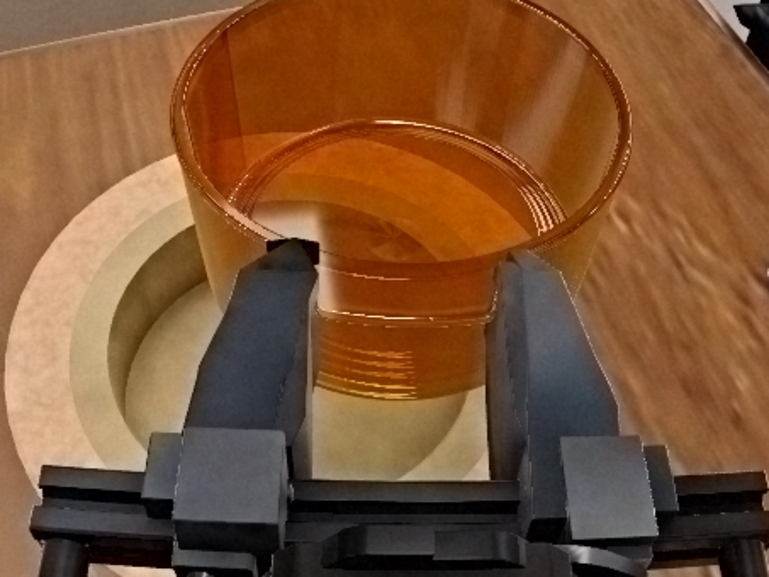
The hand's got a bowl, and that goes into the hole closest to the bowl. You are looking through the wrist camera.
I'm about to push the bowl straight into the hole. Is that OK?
Not yet. Tilt the bowl's upper end 4° nearer to the camera, pivoting on its leading end. Shift the bowl 2.22 cm to the left and 0.63 cm nearer to the camera. Then guide it straight in.
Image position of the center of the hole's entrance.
(290, 339)
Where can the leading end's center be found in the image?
(394, 245)
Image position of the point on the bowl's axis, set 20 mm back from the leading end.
(398, 176)
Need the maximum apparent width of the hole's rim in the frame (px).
367
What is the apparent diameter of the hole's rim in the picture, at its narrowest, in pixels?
307
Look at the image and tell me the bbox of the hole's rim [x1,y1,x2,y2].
[107, 200, 474, 508]
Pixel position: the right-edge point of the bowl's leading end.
(579, 245)
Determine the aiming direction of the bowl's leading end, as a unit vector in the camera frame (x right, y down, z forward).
[-0.05, 0.73, 0.68]
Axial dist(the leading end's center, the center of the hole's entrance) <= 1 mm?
no
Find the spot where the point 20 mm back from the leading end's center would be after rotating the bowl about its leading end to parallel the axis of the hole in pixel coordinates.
(399, 181)
